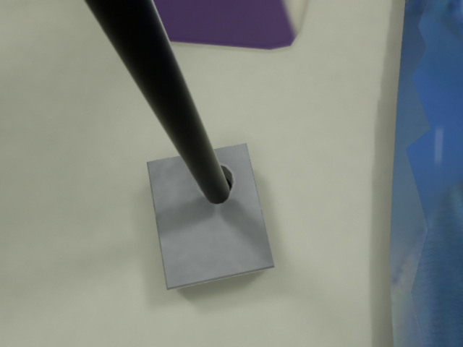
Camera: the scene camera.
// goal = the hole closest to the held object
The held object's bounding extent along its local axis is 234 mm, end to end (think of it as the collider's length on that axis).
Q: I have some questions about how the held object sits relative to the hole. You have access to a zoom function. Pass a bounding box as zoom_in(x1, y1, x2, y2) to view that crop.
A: zoom_in(160, 140, 290, 270)
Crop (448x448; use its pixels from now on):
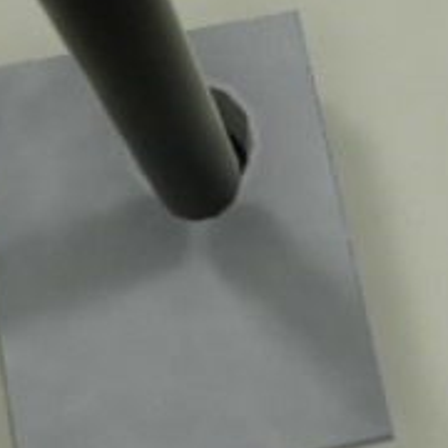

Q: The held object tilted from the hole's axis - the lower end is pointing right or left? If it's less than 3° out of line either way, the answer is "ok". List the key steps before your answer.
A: Lower end at [198, 179]
30 mm back along its center line: [138, 61]
If it were straight, that would be at [190, 96]
The difference has a component of 52.8 px left
At about 12.65 px/mm, that's 52.8 / 12.65 = 4.2 mm
Its rear end leans asin(4.2 / 30) = 8° that way, so its lower end points right
Answer: right

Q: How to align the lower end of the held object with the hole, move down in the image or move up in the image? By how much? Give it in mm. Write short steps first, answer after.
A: Lower end at [198, 179], hole at [192, 141]
Gap along the axis ≈ 11.4 mm
Pushed straight in, it lands at [200, 202]
Its miss has a component of 61.0 px down in the image
Scale that way ≈ 9.08 px/mm
Offset = 61.0 / 9.08 = 6.7 mm
Answer: 6.7 mm up

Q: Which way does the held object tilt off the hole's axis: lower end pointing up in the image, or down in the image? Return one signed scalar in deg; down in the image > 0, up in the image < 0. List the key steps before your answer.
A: Lower end at [198, 179]
30 mm back along its center line: [138, 61]
If it were straight, that would be at [190, 96]
The difference has a component of 36.4 px up in the image
At about 12.19 px/mm, that's 36.4 / 12.19 = 3.0 mm
Its rear end leans asin(3.0 / 30) = 6° that way, so its lower end points down in the image
Answer: 6

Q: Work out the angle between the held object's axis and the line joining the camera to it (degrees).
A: 20
